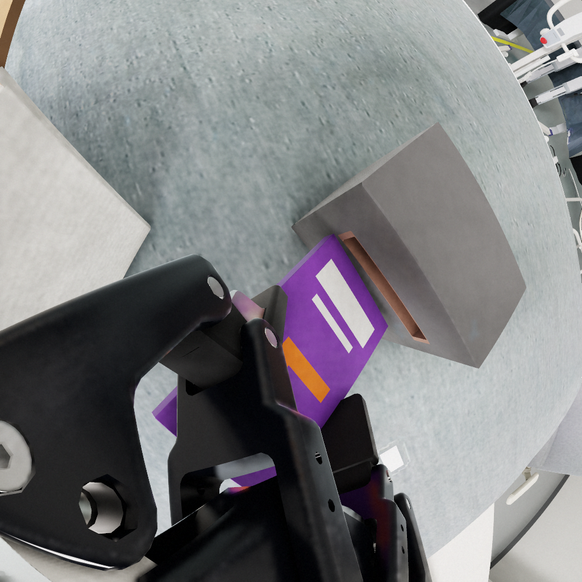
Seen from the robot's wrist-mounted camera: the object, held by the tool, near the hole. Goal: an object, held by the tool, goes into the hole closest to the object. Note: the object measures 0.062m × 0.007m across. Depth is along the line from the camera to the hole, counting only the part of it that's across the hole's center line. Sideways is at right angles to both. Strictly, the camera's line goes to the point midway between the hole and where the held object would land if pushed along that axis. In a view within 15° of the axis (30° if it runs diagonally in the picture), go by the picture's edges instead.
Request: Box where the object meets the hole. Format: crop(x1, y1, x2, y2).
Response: crop(260, 170, 530, 440)
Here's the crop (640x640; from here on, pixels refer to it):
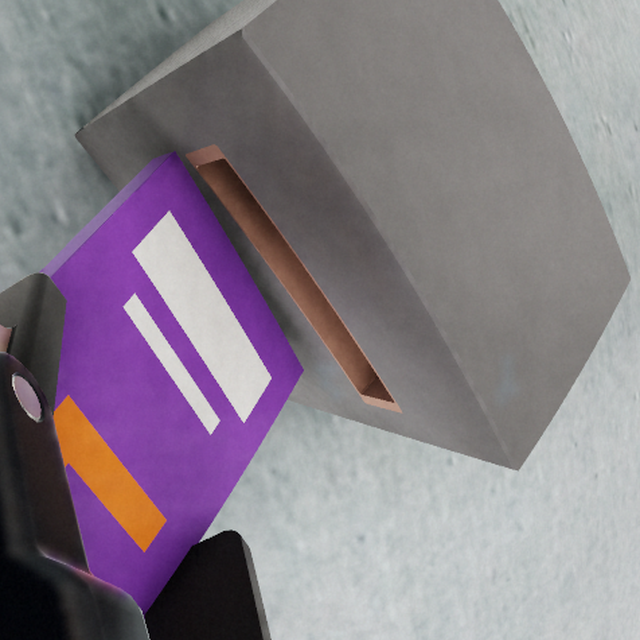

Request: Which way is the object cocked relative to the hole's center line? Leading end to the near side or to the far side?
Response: far side

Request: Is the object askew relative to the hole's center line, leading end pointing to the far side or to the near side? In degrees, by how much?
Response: 20° to the far side
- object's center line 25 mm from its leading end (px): [180, 344]
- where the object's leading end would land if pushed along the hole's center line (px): [246, 257]
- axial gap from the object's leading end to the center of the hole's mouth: 4 mm
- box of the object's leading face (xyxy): [152, 150, 304, 371]

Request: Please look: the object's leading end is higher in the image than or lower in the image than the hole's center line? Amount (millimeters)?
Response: 14 mm higher

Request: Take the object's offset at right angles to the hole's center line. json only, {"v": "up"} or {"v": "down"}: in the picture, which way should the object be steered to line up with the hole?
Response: {"v": "down"}
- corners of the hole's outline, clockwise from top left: [195, 166], [224, 157], [395, 403], [360, 394]

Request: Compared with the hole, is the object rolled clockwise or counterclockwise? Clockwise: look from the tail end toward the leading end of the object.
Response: clockwise

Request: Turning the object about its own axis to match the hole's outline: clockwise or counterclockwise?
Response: counterclockwise
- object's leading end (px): [235, 270]
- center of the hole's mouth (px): [302, 289]

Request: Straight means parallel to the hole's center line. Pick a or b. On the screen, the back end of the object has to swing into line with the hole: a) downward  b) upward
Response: b

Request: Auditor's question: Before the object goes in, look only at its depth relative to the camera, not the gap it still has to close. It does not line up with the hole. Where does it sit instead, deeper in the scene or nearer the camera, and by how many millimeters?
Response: Deeper in the scene, 9 mm

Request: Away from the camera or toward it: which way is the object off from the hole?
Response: away
